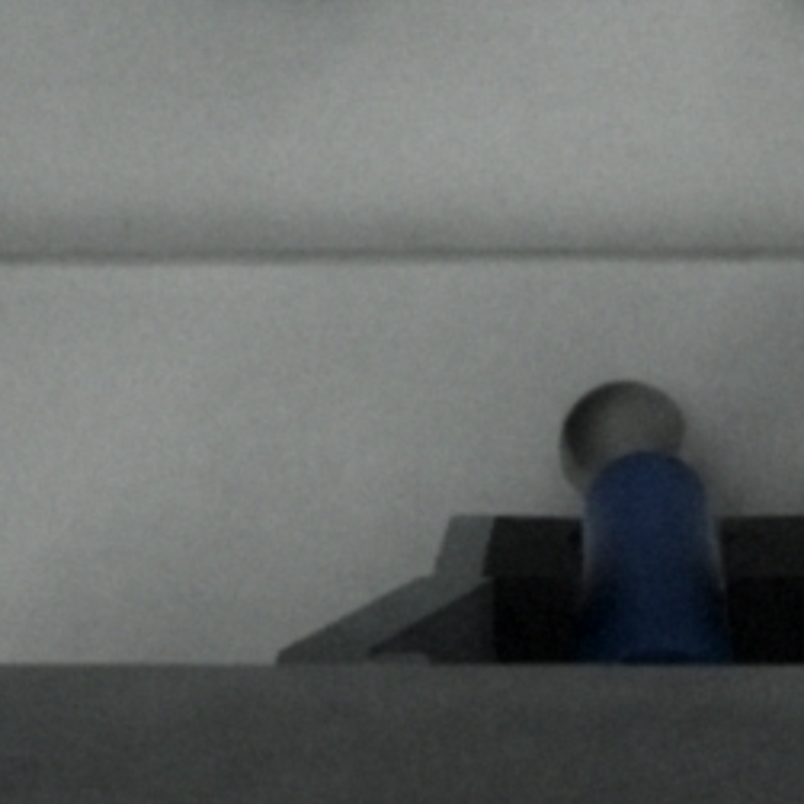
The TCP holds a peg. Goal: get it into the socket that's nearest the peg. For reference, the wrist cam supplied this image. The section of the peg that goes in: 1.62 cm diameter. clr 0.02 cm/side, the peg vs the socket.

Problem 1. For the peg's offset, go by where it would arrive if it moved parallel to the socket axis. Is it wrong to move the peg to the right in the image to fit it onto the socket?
Yes
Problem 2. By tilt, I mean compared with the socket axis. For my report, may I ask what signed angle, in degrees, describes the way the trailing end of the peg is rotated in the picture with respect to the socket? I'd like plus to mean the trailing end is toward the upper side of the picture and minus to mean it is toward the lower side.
-9°
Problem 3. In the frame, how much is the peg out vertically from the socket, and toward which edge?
7.6 mm, toward the bottom edge
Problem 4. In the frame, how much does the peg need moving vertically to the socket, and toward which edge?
7.6 mm, toward the top edge
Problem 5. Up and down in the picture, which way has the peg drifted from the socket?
Down
